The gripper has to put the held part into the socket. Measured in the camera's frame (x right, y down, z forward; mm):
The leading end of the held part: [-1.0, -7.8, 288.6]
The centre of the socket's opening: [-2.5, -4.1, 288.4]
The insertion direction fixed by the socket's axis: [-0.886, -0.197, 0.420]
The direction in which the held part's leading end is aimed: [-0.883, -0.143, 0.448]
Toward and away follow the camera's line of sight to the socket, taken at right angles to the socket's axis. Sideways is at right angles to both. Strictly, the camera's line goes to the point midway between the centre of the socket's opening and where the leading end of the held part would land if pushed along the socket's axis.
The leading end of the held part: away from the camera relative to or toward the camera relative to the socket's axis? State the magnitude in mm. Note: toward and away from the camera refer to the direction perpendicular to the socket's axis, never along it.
0.6 mm away
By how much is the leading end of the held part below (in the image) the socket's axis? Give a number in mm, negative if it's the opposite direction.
-3.9
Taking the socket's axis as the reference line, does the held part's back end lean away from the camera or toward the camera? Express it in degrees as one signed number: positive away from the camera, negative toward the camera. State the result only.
-1.8
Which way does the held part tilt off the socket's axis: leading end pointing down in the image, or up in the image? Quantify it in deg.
3.1° down
